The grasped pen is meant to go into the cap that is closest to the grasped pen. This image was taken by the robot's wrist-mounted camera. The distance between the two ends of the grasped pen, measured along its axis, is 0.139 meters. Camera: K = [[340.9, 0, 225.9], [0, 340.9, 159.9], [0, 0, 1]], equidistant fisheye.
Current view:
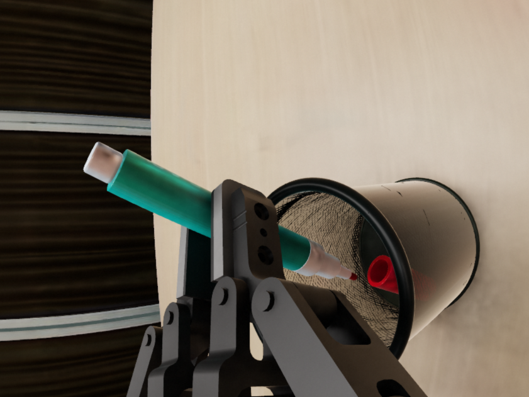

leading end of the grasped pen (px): [355, 277]
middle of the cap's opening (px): [378, 270]
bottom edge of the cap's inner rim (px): [373, 282]
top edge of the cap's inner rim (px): [383, 259]
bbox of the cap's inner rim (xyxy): [369, 259, 387, 282]
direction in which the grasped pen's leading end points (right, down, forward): [0.81, 0.45, 0.38]
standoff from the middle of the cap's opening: 4.4 mm
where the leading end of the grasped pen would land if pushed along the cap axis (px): [361, 279]
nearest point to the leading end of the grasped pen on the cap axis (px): [372, 268]
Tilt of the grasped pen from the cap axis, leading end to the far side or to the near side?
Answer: far side
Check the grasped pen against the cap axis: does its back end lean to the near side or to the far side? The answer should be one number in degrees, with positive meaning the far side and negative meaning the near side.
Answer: -11
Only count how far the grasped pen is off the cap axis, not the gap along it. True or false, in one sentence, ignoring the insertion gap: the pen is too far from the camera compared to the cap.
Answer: True, it is too far from the camera.
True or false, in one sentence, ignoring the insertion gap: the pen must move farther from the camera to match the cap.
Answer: False, it must not move farther from the camera.
